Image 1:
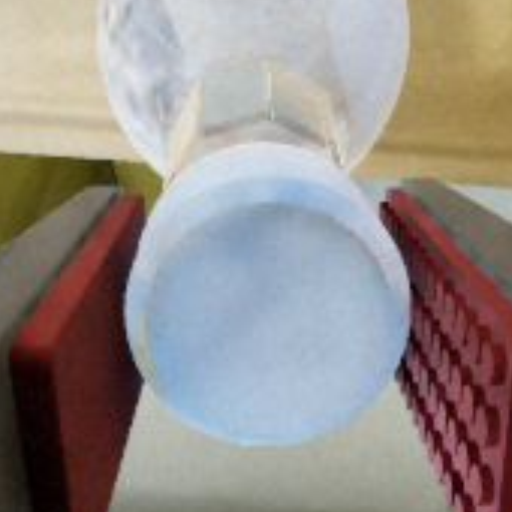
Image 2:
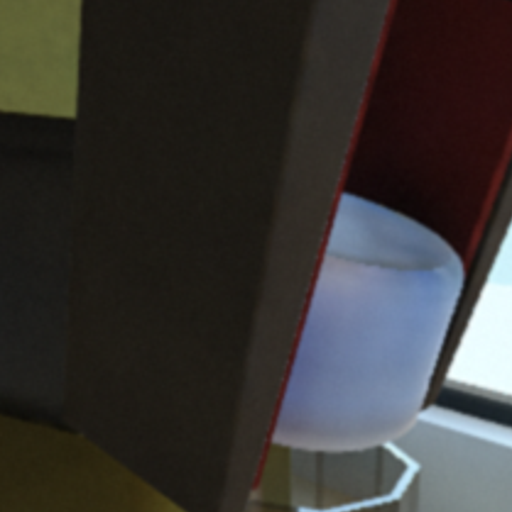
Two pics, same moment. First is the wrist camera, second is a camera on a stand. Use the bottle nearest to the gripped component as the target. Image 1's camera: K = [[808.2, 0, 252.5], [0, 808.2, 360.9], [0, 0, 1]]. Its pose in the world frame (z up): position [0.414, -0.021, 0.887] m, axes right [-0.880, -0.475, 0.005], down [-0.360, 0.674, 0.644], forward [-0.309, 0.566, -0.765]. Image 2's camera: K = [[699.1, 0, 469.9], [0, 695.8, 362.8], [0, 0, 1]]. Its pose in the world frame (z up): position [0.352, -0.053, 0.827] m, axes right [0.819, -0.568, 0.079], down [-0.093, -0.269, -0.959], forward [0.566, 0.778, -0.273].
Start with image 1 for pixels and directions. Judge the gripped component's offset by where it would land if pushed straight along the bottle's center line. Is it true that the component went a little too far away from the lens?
Yes
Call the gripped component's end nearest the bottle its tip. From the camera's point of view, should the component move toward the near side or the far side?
Toward the near side.
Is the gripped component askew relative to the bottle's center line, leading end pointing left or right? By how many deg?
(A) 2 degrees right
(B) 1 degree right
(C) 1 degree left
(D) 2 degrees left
D
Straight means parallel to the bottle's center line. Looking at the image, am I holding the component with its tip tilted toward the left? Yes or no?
Yes
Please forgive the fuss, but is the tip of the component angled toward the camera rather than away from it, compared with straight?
No
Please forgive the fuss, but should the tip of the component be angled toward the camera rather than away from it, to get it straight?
Yes
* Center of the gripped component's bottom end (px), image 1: (262,265)
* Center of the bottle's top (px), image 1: (258,201)
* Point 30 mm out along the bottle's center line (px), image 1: (261,333)
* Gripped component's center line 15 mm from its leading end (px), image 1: (266,302)
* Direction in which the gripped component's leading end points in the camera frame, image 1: [-0.02, -0.39, 0.92]
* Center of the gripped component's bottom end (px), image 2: (300,382)
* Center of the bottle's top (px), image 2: (320,467)
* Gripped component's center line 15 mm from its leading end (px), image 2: (328,279)
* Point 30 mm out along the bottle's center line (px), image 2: (325,241)
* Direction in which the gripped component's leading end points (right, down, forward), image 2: [-0.33, 0.86, 0.40]
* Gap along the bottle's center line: 11.3 mm
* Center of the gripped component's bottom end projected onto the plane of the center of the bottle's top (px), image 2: (299,461)
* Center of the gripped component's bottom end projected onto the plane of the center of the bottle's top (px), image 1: (261,222)
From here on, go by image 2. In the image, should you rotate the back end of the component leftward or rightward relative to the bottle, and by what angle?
Leftward, 13°
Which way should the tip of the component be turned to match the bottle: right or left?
Right
